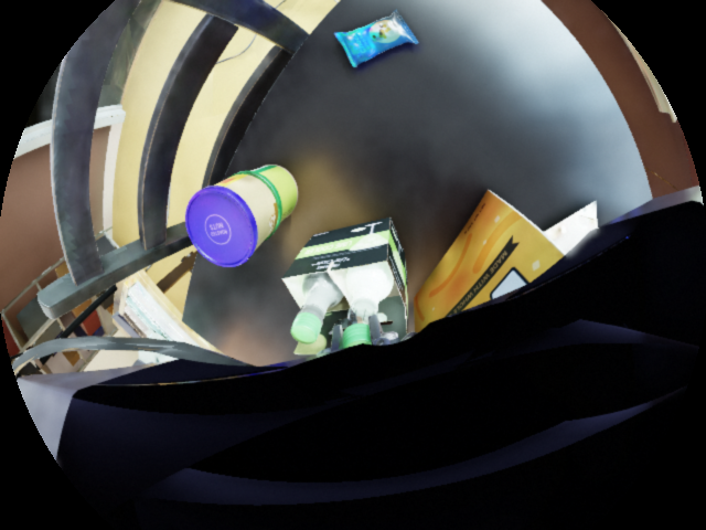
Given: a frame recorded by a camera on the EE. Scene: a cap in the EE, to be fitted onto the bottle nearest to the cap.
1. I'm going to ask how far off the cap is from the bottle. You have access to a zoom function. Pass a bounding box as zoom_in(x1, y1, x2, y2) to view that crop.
zoom_in(300, 270, 420, 390)
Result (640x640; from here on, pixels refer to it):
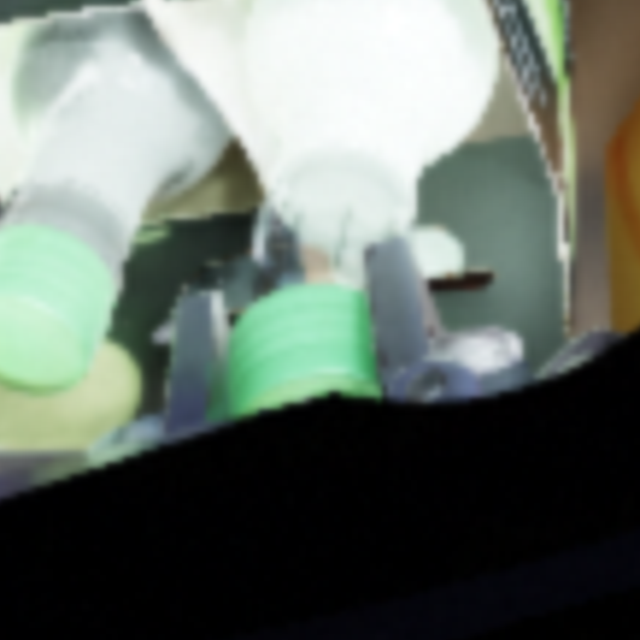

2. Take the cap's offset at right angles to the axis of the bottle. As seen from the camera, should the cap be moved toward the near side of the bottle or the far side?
near

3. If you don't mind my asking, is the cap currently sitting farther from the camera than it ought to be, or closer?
farther

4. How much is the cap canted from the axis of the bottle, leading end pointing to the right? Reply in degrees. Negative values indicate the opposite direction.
-12

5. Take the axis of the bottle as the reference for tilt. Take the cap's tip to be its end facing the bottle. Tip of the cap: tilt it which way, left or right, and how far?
12° to the right
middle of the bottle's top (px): (319, 312)
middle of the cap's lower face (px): (313, 339)
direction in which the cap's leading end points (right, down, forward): [-0.05, -0.52, 0.86]
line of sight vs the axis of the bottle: 46°
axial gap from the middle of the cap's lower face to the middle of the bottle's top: 3.0 mm
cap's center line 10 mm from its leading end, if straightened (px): (303, 389)
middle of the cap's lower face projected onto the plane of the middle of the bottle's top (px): (316, 324)
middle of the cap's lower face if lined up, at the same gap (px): (316, 327)
